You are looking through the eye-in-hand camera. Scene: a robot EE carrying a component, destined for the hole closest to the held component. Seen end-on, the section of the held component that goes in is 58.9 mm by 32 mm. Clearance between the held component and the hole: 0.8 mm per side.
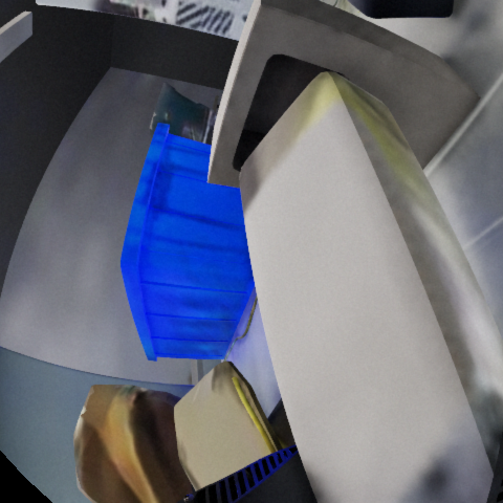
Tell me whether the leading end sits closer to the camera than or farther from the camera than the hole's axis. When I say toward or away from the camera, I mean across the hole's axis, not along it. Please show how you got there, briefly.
Leading end at [306, 133], hole at [285, 126]
Gap along the axis ≈ 10.2 mm
Pushed straight in, it lands at [303, 117]
Its miss has a component of 6.0 px closer to the camera
Scale that way ≈ 1.93 px/mm
Offset = 6.0 / 1.93 = 3.1 mm
So: closer
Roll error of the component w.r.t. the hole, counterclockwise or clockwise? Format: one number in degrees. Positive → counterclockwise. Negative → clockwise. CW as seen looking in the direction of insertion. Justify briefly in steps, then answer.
Across its leading end, its midline runs from [269, 172] to [352, 85]
Matched to the hole, that would run from [283, 175] to [338, 78]
So it's rolled about 14° clockwise
So: -14
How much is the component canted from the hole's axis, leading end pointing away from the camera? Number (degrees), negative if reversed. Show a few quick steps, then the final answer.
If it were straight, the component would be seen about 40° from end-on
It's seen about 48° from end-on
Its tail end leans 48 - 40 = 8° farther from the camera, so its leading end points closer to the camera
So: -8
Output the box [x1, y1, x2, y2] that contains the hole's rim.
[229, 50, 354, 181]
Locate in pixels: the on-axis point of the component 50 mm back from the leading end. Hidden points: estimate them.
[345, 255]
